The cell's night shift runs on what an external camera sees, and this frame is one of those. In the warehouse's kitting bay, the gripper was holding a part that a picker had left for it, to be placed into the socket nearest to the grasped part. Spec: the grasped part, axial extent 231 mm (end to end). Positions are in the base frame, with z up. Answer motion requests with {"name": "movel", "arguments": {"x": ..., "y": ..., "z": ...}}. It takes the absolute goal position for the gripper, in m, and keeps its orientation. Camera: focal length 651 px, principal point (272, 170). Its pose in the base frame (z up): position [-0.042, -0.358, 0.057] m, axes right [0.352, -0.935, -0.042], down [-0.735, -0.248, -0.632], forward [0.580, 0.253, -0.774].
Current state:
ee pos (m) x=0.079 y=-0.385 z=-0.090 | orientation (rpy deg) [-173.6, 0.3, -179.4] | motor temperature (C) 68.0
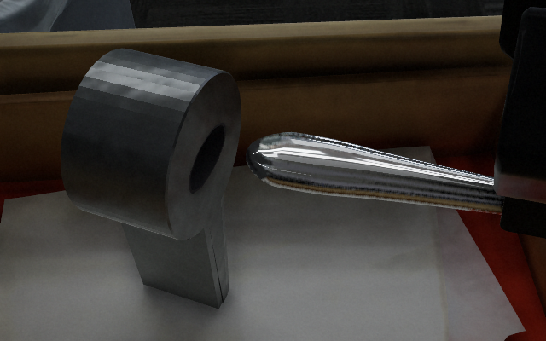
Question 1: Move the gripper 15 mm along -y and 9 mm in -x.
{"name": "movel", "arguments": {"x": 0.070, "y": -0.400, "z": -0.090}}

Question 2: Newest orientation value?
[-173.6, 0.3, -179.4]

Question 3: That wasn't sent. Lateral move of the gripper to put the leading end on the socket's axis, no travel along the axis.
{"name": "movel", "arguments": {"x": 0.075, "y": -0.385, "z": -0.093}}
